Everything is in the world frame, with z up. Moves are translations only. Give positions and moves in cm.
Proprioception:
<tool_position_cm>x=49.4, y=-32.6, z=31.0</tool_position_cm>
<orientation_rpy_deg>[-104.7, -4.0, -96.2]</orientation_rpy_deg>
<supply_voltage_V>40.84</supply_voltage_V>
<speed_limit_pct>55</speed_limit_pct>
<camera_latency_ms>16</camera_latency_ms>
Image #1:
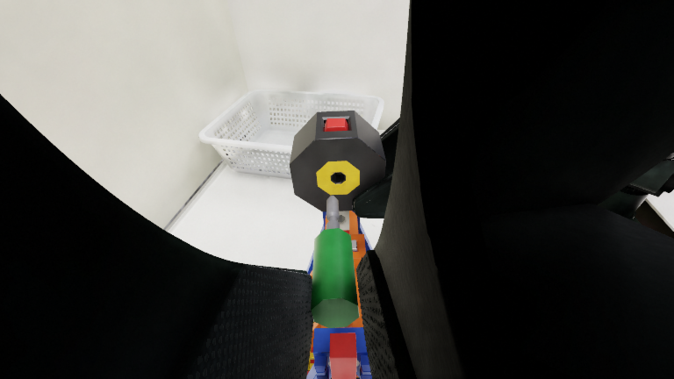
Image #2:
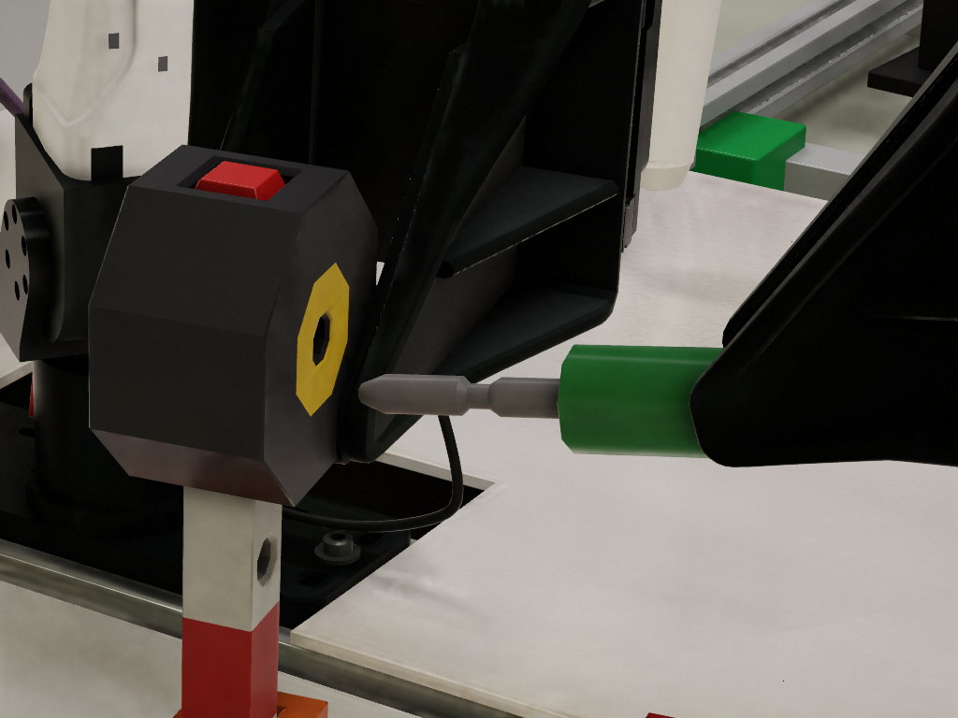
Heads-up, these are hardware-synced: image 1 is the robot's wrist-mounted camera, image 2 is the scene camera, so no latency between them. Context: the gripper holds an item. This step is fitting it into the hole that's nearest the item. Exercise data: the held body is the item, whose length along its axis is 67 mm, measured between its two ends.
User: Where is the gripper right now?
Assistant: x=49.4, y=-32.6, z=31.0
